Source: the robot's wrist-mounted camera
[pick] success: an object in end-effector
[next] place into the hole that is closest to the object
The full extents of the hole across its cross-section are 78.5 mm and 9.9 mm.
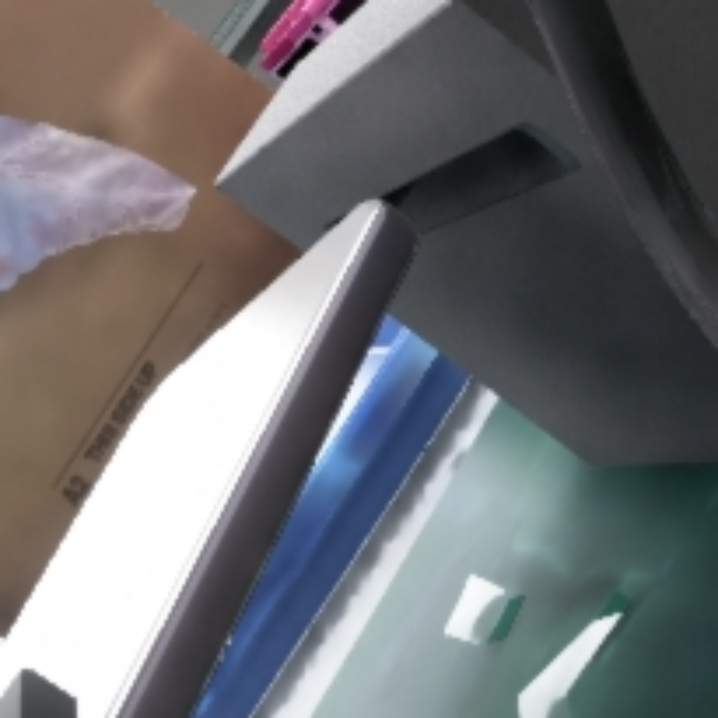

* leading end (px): [277, 311]
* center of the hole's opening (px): [431, 201]
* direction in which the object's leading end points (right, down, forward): [0.35, -0.71, 0.61]
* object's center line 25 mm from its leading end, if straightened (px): [193, 441]
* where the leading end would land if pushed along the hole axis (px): [369, 170]
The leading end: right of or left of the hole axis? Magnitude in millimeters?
11.4 mm left
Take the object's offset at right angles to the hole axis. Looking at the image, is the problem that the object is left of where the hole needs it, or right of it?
It's left of it.
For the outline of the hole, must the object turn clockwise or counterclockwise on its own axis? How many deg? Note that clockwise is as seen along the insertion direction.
0°
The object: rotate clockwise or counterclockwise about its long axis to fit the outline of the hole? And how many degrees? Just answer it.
0°
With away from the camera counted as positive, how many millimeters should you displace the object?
-2.8 mm
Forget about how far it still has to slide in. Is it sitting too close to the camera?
No
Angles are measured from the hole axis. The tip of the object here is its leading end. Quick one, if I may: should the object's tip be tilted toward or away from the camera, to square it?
Toward
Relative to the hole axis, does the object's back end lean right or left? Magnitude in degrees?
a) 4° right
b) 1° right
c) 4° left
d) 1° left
a
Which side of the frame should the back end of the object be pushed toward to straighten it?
Left
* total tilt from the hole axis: 25°
